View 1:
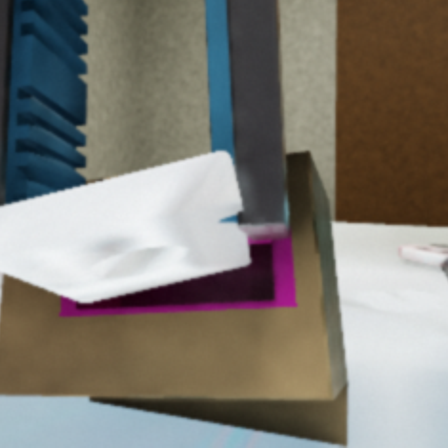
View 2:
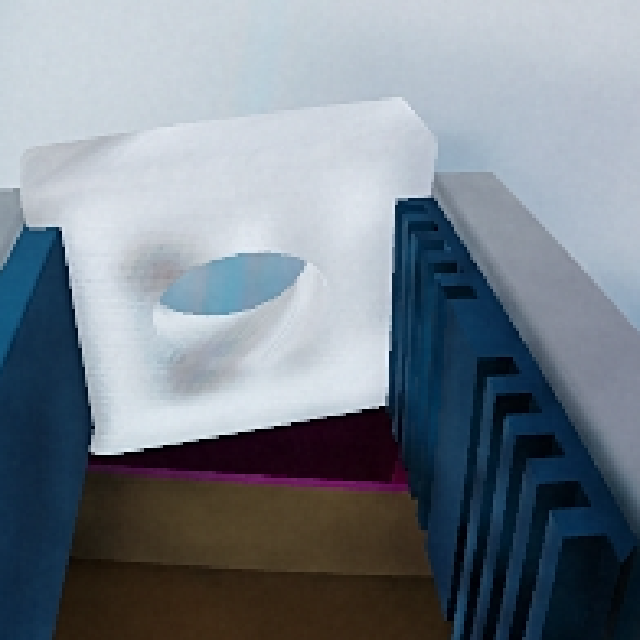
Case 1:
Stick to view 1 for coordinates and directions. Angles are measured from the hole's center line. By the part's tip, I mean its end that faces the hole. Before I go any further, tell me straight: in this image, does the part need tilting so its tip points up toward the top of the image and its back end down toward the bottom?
Yes

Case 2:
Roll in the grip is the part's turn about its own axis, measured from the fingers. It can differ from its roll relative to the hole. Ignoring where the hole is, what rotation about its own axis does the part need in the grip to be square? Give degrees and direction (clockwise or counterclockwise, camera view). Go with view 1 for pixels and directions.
11° clockwise

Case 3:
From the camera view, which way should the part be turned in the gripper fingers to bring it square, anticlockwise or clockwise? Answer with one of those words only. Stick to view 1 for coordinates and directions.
clockwise

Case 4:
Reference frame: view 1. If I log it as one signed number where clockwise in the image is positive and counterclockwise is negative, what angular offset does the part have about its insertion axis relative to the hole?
-11°

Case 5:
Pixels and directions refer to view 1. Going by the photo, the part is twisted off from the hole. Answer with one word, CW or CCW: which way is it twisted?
CCW

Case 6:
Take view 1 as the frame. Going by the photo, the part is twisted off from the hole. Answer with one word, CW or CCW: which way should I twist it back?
CW

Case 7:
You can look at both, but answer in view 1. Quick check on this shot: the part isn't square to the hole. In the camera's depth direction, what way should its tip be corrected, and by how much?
Toward the camera, 6°

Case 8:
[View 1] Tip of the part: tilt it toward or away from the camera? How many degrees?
Toward, 6°

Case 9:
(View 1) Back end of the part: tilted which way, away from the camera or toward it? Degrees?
Toward the camera, 6°
